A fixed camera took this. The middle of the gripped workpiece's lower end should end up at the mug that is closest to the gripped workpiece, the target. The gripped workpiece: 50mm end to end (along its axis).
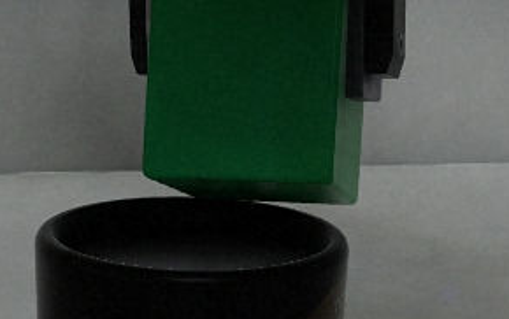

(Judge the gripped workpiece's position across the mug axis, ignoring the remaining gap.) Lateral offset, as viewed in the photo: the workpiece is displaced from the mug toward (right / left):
Right
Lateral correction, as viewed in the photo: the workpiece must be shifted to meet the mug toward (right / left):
Left
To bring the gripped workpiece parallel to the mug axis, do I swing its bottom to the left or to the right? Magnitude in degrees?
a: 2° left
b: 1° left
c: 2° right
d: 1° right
c
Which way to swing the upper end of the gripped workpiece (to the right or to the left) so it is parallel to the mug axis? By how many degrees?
left, 2°
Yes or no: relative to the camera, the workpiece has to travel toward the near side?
No
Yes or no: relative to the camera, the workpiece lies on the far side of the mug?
No
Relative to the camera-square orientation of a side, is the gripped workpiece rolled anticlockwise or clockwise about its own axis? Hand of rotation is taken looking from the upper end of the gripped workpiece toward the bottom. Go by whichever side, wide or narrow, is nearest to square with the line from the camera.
clockwise
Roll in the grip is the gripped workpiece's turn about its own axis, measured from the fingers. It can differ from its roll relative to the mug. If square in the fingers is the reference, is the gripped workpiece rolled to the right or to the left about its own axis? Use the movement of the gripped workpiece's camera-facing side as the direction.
right
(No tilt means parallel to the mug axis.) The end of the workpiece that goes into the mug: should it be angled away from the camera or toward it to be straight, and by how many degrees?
Away from the camera, 19°
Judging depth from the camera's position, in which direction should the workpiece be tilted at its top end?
Toward the camera's position
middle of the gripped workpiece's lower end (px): (256, 192)
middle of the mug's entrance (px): (194, 229)
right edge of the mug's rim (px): (332, 234)
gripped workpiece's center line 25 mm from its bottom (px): (261, 100)
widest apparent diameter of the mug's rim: 281 px
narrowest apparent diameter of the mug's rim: 70 px
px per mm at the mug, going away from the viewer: 0.9
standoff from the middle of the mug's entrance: 12.3 mm
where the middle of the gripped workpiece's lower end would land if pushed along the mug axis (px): (255, 236)
